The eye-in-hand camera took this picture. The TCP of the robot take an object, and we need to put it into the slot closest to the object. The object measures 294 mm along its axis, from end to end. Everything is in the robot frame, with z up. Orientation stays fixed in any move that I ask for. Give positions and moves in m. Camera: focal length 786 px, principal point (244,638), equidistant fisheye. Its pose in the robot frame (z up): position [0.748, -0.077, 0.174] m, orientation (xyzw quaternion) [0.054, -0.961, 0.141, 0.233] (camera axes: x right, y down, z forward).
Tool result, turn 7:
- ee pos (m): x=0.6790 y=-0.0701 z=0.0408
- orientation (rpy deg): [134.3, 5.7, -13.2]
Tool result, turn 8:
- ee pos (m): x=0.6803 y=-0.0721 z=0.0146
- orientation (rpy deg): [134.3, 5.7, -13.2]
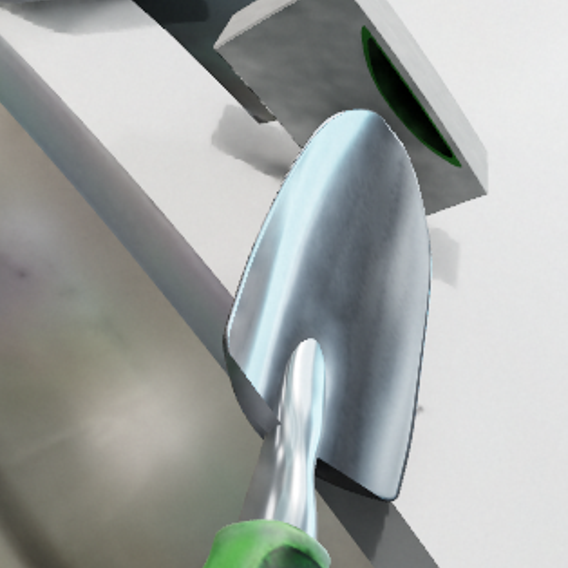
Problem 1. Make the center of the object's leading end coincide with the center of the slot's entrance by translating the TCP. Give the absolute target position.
x=0.6778 y=-0.0838 z=0.0204
